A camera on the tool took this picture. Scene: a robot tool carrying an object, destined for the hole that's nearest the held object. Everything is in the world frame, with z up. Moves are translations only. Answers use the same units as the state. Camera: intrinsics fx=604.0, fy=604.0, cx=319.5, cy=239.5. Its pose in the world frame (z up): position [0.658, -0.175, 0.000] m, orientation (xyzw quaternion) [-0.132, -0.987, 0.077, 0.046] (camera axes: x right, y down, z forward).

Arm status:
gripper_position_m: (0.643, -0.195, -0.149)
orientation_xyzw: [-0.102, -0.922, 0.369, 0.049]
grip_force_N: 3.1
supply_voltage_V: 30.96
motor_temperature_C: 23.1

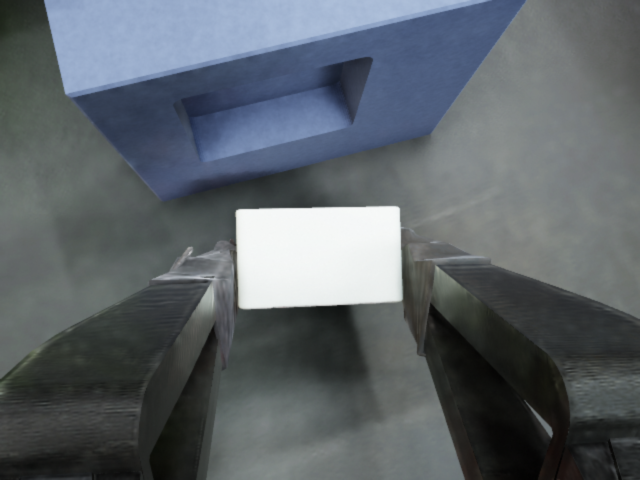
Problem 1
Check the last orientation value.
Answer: [-0.102, -0.922, 0.369, 0.049]

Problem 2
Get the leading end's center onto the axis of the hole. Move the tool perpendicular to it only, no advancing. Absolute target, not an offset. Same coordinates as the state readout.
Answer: (0.646, -0.195, -0.139)
